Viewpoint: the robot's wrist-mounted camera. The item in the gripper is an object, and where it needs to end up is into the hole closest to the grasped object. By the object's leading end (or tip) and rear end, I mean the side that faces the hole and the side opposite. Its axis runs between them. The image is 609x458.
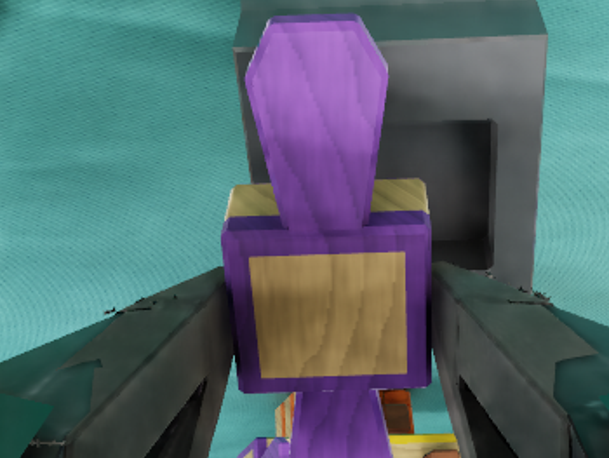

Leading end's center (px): (332, 258)
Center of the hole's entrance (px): (401, 201)
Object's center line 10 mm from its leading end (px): (331, 294)
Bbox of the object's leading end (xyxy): [230, 174, 426, 335]
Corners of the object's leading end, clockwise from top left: (230, 181), (424, 174), (426, 329), (248, 335)
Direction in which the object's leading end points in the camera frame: [-0.02, -0.44, 0.90]
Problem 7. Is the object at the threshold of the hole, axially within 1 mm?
No
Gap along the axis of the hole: 18.1 mm
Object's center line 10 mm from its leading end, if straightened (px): (330, 299)
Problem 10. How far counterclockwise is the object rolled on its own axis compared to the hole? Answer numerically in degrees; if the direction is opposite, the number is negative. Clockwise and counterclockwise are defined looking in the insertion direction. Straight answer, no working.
-1
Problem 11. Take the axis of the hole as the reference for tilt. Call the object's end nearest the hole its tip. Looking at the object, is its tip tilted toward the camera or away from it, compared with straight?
away
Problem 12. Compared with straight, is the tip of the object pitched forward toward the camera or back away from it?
The tip is pitched back away from the camera.
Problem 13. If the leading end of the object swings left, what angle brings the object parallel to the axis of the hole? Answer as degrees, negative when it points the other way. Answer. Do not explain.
-1
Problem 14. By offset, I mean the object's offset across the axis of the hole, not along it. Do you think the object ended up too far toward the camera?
Yes
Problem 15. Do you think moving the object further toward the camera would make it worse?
Yes
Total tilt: 6 degrees
